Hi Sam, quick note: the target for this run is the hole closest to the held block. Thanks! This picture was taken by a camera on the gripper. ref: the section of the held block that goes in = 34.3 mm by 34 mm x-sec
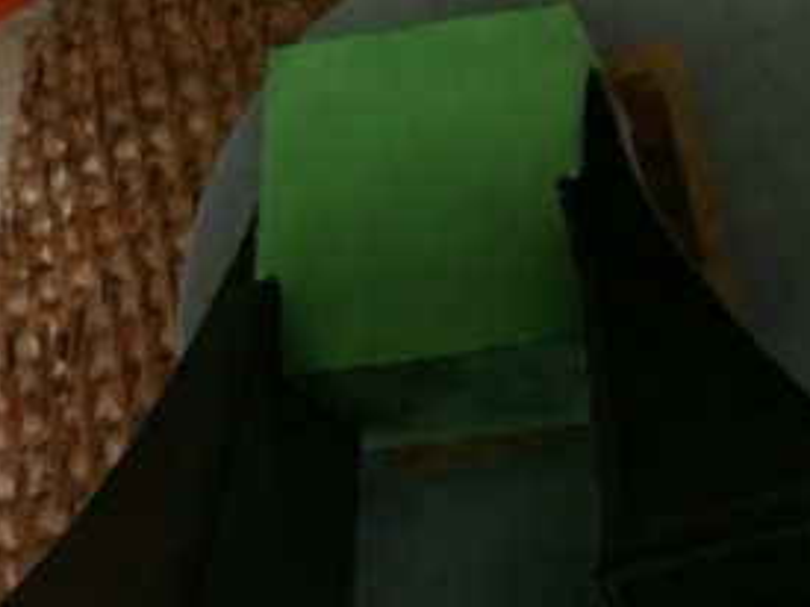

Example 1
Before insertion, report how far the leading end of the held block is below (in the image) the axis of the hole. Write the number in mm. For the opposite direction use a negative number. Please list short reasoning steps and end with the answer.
Leading end at (503, 279), hole at (545, 245)
Gap along the axis ≈ 1.0 mm
Pushed straight in, it lands at (506, 282)
Its miss has a component of 34.6 px down in the image
Scale that way ≈ 8.46 px/mm
Offset = 34.6 / 8.46 = 4.1 mm
Answer: 4.1

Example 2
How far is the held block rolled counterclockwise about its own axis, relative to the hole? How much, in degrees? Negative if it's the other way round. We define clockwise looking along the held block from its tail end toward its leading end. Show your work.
Across its leading end, its midline runs from (367, 299) to (643, 260)
Matched to the hole, that would run from (368, 317) to (640, 241)
So it's rolled about 7° clockwise
Answer: -7

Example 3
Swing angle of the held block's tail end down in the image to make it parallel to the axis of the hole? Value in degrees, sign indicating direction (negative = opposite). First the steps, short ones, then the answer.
Leading end at (503, 279)
30 mm back along its center line: (431, 191)
If it were straight, that would be at (427, 183)
The difference has a component of 8.8 px down in the image
At about 9.47 px/mm, that's 8.8 / 9.47 = 0.9 mm
Its tail end leans asin(0.9 / 30) = 2° that way, so its leading end points up in the image
Answer: -2

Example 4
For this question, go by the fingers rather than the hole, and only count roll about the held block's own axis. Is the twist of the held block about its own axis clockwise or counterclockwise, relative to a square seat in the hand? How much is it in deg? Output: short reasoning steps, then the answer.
Across its leading end, its midline runs from (367, 299) to (643, 260)
Square in the fingers, that would run from (368, 317) to (640, 242)
So it's rolled about 7° clockwise
Answer: 7° clockwise

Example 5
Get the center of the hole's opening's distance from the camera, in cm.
19.8 cm

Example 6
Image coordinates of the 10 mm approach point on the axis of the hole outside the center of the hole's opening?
(524, 214)

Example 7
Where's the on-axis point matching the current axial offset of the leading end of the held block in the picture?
(543, 242)
